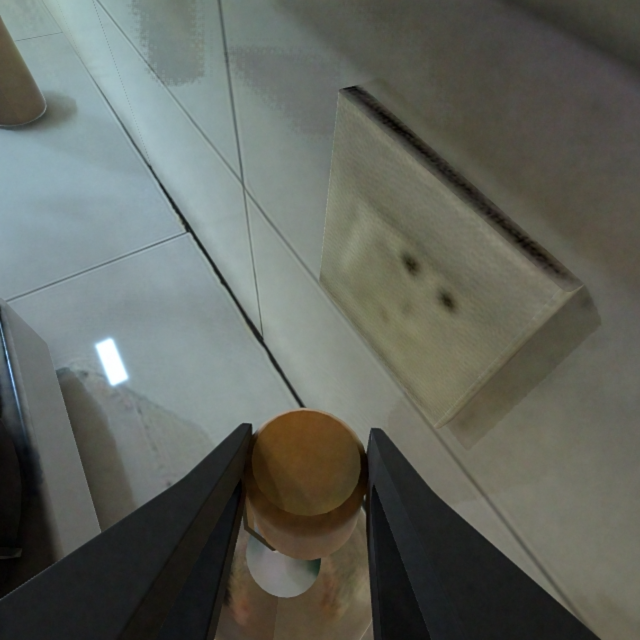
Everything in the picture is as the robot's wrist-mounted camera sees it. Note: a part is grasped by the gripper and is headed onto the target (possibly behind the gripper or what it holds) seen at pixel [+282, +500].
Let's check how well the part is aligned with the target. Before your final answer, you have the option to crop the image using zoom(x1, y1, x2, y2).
zoom(170, 350, 420, 600)
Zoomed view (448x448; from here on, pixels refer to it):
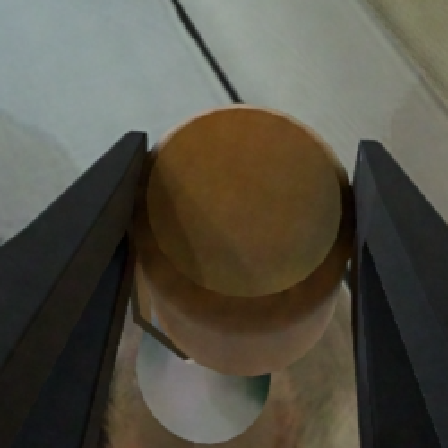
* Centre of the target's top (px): (202, 269)
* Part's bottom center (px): (243, 267)
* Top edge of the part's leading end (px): (244, 175)
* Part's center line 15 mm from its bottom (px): (249, 232)
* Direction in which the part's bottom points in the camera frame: [-0.09, 0.70, 0.71]
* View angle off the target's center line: 7 degrees
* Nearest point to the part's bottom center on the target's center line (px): (201, 266)
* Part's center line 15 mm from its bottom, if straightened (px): (246, 254)
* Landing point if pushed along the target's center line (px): (243, 270)

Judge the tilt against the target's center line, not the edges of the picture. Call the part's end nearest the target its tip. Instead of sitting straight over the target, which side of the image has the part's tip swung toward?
Left

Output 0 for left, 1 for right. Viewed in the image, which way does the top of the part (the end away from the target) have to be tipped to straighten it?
0

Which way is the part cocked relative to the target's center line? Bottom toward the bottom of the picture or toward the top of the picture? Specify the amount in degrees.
13 degrees down

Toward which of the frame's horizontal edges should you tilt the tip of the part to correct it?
Toward the top edge
